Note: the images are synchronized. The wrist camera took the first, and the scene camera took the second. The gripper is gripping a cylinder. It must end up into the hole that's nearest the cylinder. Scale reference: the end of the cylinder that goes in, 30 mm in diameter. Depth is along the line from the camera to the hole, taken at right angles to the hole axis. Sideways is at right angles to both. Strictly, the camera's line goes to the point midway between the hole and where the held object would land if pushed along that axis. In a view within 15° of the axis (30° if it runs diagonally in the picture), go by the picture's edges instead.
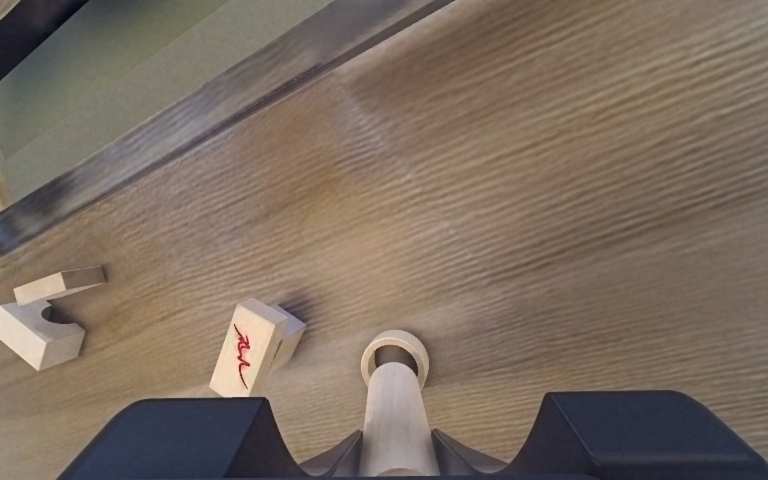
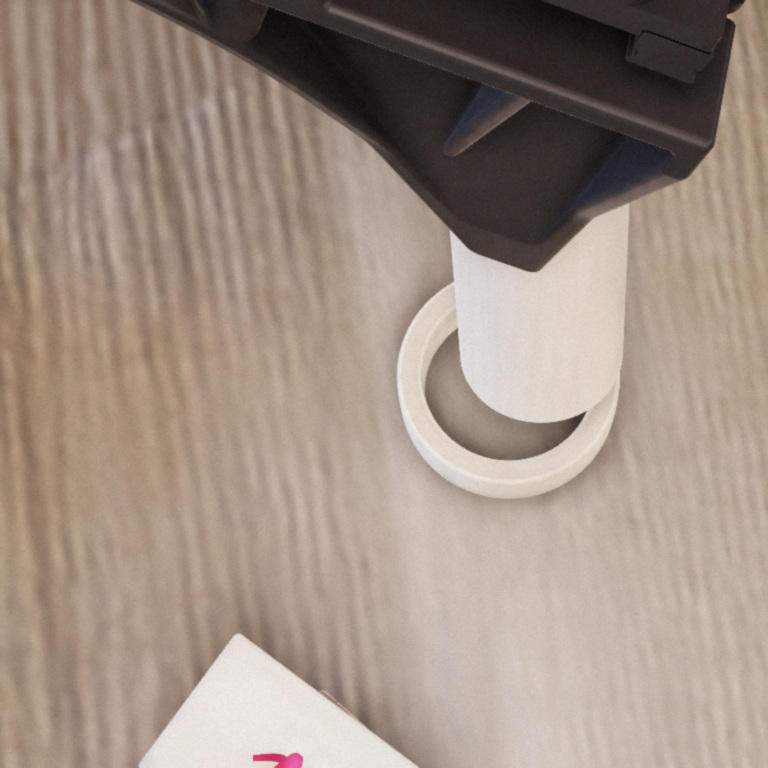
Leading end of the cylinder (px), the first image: (393, 387)
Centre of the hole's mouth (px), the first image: (392, 370)
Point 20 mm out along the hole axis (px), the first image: (383, 386)
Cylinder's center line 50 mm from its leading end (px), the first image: (396, 437)
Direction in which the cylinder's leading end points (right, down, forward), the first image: [0.00, 0.00, 1.00]
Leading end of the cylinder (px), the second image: (541, 351)
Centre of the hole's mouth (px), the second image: (507, 374)
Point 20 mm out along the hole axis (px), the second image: (508, 347)
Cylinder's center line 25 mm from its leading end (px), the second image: (540, 279)
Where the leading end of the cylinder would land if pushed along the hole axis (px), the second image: (540, 364)
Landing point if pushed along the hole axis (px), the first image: (397, 379)
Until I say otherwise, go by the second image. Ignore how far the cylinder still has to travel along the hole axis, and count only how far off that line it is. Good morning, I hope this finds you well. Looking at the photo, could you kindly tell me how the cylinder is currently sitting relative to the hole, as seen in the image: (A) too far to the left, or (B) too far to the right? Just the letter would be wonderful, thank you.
B
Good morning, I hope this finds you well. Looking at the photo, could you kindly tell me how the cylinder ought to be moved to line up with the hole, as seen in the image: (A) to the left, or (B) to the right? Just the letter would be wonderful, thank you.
A
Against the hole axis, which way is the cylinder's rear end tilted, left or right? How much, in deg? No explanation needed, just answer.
Left, 1.2 deg
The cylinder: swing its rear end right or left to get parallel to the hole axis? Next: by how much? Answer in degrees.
Right, 1.2 deg
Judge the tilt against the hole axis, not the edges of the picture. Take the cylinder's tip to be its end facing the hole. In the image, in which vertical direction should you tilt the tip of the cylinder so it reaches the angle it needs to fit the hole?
Up
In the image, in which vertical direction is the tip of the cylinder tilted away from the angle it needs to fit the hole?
Down
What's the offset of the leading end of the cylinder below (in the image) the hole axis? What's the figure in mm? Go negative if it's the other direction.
-1.9
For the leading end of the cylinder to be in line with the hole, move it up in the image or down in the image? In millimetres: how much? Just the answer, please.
Down, 1.9 mm
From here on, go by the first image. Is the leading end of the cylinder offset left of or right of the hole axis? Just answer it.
Right
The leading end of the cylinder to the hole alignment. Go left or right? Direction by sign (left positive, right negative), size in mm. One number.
5.2
